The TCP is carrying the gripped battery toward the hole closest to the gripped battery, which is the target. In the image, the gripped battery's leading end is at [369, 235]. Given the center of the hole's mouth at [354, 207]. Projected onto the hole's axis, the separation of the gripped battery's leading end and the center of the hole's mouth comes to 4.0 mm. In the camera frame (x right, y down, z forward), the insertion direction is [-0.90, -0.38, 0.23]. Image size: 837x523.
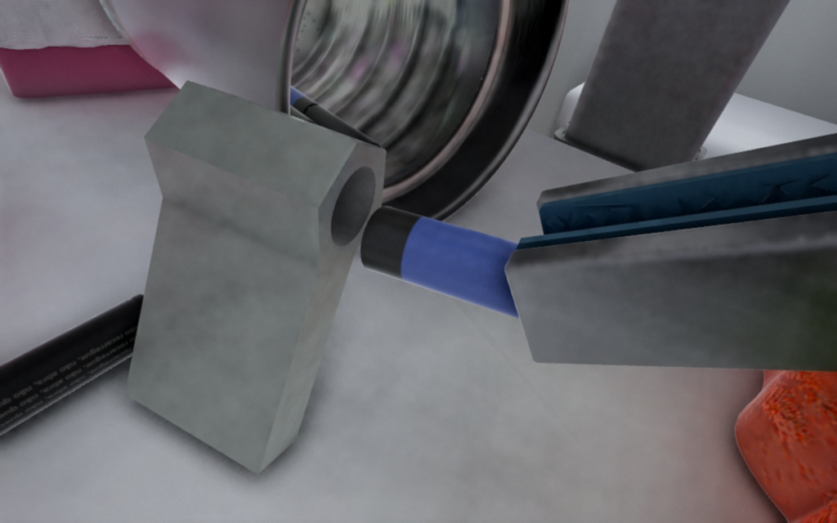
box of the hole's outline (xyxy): [331, 165, 375, 246]
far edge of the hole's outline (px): [369, 213]
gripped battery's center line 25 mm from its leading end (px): [480, 269]
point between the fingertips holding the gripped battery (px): [541, 268]
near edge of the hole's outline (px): [337, 198]
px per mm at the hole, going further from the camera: 2.0
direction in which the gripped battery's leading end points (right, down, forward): [-0.91, -0.29, 0.28]
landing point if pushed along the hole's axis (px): [354, 228]
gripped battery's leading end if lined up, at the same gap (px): [371, 213]
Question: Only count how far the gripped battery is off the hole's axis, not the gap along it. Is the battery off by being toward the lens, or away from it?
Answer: Away from the lens, 4 mm.
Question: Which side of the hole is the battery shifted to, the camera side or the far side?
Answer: The far side, 4 mm.
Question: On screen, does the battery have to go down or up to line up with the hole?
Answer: Up
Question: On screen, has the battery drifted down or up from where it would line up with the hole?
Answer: Down
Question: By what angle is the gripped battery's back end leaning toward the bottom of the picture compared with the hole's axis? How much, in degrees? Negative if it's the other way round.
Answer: -5
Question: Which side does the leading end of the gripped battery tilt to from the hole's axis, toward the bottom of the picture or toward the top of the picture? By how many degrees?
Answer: down, 5 deg
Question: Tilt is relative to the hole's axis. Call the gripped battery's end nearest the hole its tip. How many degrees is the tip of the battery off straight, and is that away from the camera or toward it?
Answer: 3°, away from the camera
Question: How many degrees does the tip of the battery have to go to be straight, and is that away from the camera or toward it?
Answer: 3°, toward the camera
